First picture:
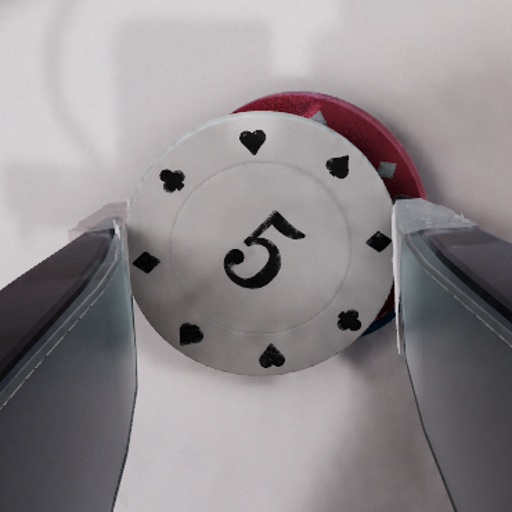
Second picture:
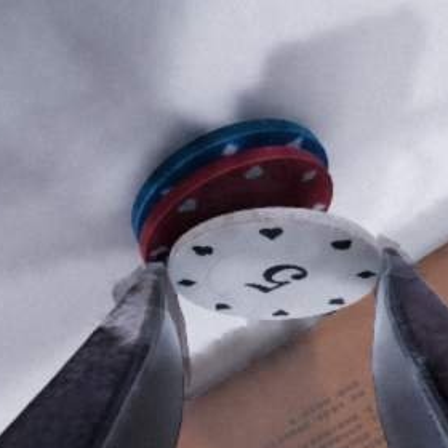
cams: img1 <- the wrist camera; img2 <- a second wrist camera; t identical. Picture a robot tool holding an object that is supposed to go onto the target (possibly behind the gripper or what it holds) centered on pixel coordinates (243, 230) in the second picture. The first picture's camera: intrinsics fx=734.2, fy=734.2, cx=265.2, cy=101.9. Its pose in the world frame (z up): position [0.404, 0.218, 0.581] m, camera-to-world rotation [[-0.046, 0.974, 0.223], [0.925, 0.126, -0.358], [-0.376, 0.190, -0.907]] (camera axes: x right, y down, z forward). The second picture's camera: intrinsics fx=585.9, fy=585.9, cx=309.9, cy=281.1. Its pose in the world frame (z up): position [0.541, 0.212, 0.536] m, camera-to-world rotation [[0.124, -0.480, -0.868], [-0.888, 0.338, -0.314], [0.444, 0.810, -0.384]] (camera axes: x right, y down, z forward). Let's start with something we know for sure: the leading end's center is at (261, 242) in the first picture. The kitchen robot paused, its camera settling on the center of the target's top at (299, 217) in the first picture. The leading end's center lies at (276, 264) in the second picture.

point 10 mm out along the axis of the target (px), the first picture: (276, 240)
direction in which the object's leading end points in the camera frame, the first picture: [-0.02, -0.18, 0.98]
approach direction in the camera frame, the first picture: [0.38, -0.19, 0.91]
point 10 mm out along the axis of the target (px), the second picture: (265, 272)
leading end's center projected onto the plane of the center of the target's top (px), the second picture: (255, 223)
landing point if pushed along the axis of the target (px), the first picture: (285, 219)
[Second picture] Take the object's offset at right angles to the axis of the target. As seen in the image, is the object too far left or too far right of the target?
Too far right
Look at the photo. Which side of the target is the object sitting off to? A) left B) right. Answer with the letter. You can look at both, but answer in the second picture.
B
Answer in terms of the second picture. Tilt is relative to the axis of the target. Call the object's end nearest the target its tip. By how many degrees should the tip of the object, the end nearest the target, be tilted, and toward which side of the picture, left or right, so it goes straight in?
23.0° to the left
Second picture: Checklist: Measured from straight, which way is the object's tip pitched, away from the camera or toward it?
The tip is pitched 4.7° away from the camera.
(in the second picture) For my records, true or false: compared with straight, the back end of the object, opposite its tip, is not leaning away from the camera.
True
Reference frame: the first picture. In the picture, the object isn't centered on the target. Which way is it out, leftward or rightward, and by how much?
Leftward, 2.4 mm
